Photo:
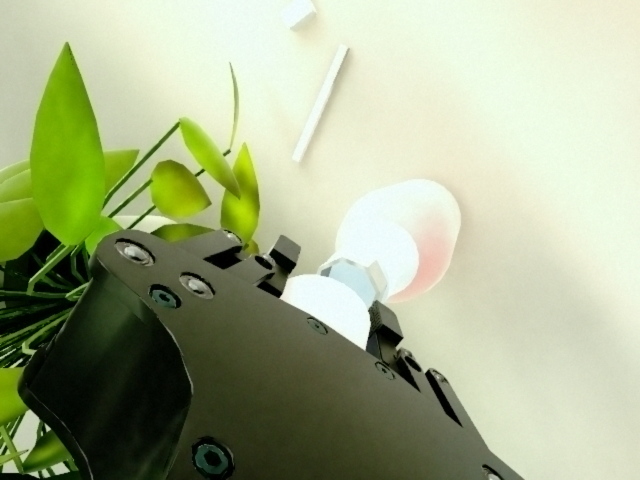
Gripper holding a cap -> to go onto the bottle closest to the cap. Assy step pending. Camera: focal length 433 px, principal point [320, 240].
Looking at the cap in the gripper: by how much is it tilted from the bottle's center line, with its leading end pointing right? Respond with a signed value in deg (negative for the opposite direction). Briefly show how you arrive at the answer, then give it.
Leading end at [318, 317]
10 mm back along its center line: [309, 341]
If it were straight, that would be at [305, 329]
The difference has a component of 2.9 px right
At about 3.51 px/mm, that's 2.9 / 3.51 = 0.8 mm
Its tail end leans asin(0.8 / 10) = 5° that way, so its leading end points left
Answer: -5
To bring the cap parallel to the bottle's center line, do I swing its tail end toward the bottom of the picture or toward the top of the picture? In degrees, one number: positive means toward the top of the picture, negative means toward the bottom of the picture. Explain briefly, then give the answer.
Leading end at [318, 317]
10 mm back along its center line: [309, 341]
If it were straight, that would be at [305, 329]
The difference has a component of 12.2 px toward the bottom of the picture
At about 3.51 px/mm, that's 12.2 / 3.51 = 3.5 mm
Its tail end leans asin(3.5 / 10) = 20° that way, so its leading end points toward the top of the picture
Answer: 20
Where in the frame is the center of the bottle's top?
[344, 292]
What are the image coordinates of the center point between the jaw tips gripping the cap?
[322, 299]
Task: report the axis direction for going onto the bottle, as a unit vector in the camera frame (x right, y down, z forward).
[0.34, -0.17, 0.92]
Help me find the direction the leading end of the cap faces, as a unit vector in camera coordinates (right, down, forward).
[0.24, -0.51, 0.83]
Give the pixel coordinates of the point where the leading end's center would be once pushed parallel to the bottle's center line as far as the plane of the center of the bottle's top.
[344, 292]
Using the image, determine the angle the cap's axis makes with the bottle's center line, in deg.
21
